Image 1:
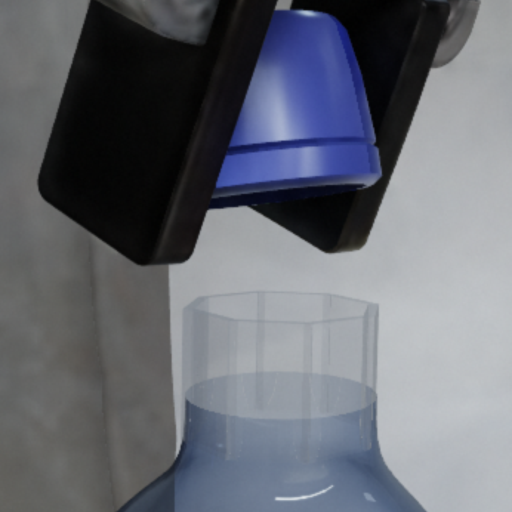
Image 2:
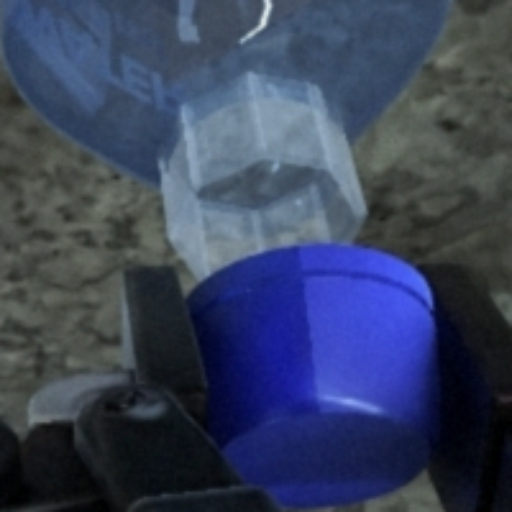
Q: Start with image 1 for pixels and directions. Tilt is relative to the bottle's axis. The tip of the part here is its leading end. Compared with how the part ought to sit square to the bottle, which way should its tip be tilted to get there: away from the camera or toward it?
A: Away from the camera

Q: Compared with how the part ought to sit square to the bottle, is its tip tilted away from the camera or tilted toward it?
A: Toward it

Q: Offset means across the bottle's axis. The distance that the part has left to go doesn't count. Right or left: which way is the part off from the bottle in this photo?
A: It's off to the left.

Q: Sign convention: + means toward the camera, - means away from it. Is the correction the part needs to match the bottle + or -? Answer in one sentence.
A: The correction is -.

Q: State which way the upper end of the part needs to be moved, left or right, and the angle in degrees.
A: Right, 8 degrees

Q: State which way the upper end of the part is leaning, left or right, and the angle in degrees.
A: Left, 8 degrees

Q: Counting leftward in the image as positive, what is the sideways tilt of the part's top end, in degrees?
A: 8°
